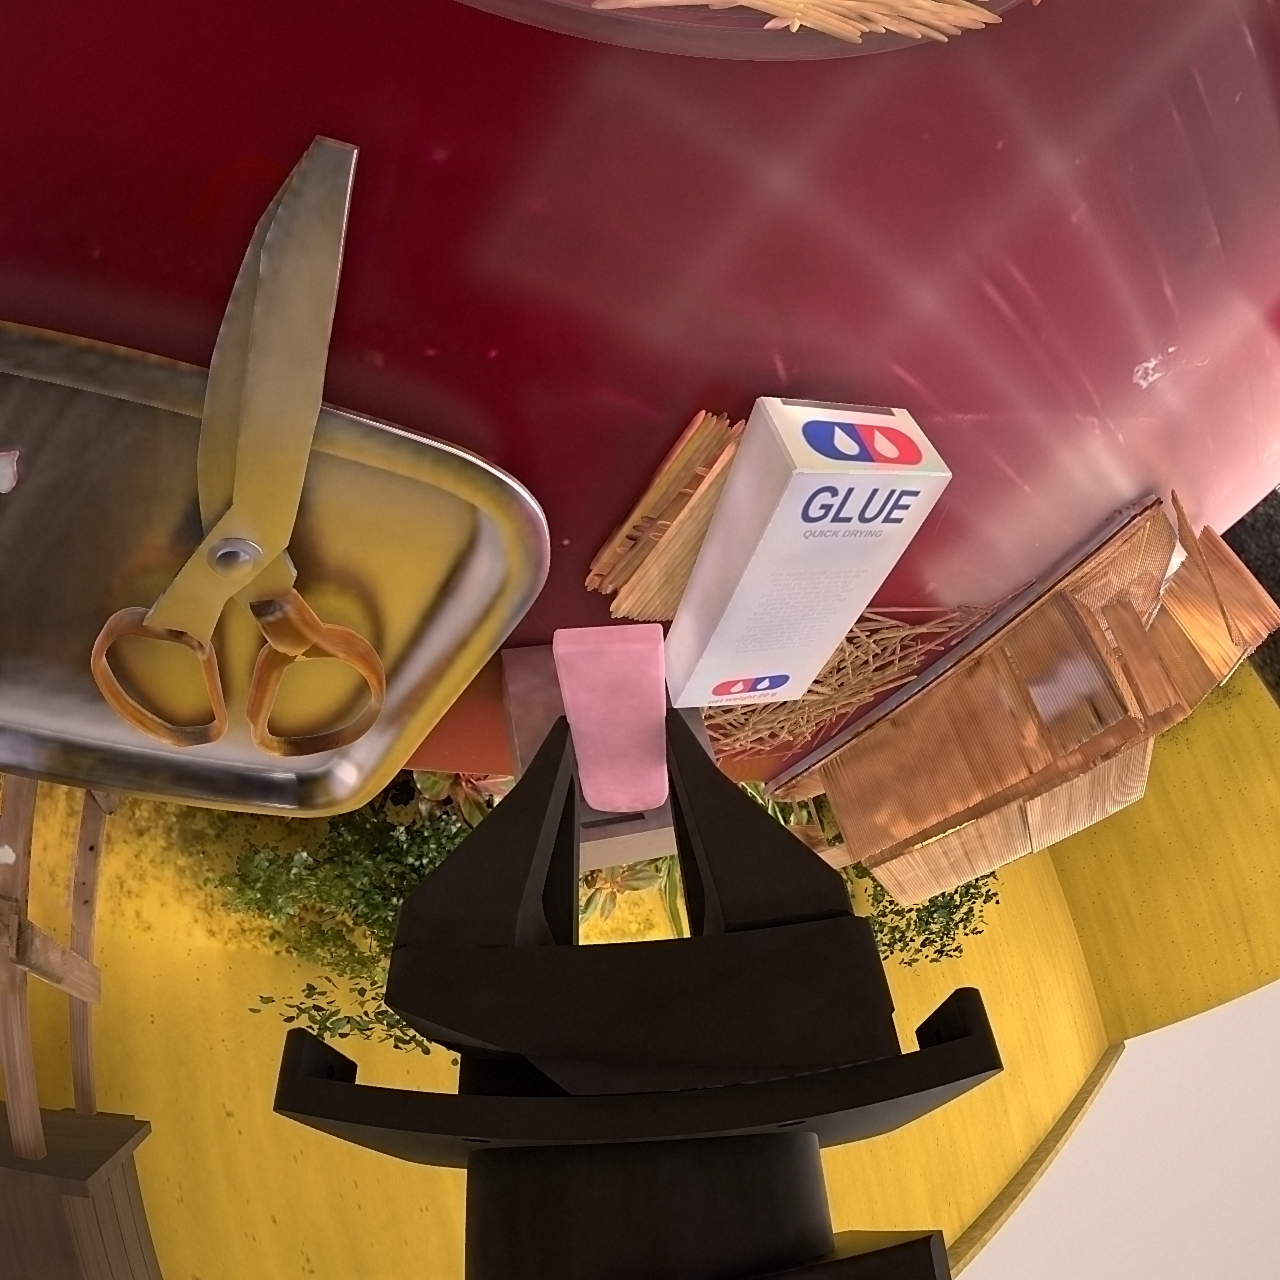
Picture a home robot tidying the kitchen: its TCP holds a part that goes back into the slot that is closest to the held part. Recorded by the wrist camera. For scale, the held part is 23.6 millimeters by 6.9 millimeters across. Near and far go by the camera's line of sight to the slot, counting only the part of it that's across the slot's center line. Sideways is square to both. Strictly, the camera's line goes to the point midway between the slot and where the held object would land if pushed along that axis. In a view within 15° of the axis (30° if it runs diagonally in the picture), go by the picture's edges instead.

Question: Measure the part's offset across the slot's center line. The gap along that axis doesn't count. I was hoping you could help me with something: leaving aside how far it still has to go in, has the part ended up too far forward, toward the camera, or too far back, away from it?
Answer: back
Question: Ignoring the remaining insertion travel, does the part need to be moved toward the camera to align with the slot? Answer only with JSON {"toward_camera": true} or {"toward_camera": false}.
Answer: {"toward_camera": true}
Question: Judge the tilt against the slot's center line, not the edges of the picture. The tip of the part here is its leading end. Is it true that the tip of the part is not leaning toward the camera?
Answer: No
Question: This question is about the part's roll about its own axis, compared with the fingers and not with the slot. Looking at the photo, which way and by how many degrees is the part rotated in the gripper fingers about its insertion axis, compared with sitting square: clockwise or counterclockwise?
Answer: clockwise, 1.7°
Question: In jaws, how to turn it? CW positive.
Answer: -1.7°
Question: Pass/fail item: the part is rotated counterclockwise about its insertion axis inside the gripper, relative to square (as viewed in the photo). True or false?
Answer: False
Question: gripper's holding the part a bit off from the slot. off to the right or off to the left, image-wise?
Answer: to the right
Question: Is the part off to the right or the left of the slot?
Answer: It's off to the right.
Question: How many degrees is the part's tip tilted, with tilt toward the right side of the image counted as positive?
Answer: 16.8°
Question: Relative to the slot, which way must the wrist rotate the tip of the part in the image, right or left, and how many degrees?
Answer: Left, 16.8 degrees
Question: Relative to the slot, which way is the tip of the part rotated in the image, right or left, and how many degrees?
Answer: Right, 16.8 degrees
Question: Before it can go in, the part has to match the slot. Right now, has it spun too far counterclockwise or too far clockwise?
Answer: clockwise
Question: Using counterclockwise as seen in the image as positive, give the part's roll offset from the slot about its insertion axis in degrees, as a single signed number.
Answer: -12.7
